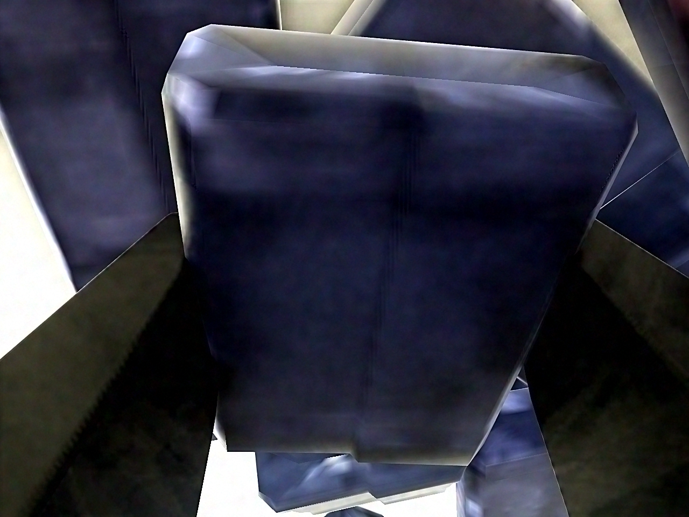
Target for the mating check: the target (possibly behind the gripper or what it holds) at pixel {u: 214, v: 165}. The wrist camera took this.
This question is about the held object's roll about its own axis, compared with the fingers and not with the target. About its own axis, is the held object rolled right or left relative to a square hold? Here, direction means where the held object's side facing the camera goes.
Right

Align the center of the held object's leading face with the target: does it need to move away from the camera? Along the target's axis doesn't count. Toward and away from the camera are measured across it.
No

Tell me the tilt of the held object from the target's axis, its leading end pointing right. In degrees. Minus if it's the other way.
6

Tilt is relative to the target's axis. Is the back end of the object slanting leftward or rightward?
It slants leftward.

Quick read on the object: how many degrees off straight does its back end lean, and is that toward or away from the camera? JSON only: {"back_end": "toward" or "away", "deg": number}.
{"back_end": "away", "deg": 5}

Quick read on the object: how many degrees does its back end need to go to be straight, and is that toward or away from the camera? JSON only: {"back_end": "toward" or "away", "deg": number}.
{"back_end": "toward", "deg": 5}

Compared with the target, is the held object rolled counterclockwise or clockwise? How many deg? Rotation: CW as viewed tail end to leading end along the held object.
6 deg clockwise
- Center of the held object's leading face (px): (370, 244)
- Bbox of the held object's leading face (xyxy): [197, 17, 600, 376]
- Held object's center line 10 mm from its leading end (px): (373, 313)
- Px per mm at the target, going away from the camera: 7.3
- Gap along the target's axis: 13.5 mm
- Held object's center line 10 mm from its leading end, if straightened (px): (385, 307)
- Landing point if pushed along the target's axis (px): (355, 181)
